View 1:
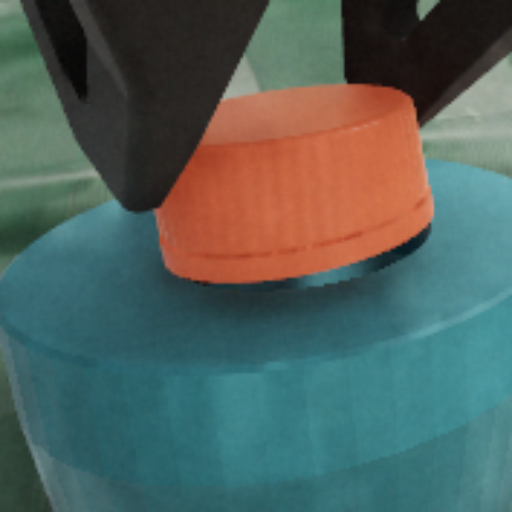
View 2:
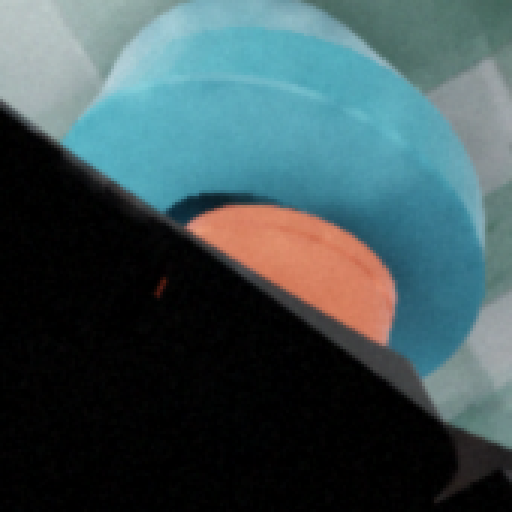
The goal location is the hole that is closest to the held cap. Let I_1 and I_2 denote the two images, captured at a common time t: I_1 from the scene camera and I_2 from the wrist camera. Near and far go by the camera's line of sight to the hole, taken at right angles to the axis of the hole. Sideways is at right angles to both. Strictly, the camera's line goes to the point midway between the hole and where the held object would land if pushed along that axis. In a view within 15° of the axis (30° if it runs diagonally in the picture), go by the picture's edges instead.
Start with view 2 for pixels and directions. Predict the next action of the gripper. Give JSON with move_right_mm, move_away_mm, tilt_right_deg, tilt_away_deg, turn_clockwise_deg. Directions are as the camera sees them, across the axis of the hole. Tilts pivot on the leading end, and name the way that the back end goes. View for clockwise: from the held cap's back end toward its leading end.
{"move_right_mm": -4.7, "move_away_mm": 4.4, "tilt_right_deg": 0, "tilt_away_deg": -6, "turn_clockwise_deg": 0}
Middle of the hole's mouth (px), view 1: (305, 235)
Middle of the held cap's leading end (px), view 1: (305, 229)
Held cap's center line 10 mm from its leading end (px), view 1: (291, 158)
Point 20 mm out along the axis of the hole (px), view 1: (290, 98)
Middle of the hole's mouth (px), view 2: (250, 278)
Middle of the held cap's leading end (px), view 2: (281, 286)
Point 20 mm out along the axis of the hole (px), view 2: (213, 380)
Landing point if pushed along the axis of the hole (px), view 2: (286, 270)
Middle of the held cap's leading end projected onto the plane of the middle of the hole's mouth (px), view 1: (308, 253)
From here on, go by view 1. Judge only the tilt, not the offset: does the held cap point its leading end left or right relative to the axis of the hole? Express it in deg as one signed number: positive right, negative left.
4
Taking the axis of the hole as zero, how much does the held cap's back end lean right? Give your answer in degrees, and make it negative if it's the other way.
-4
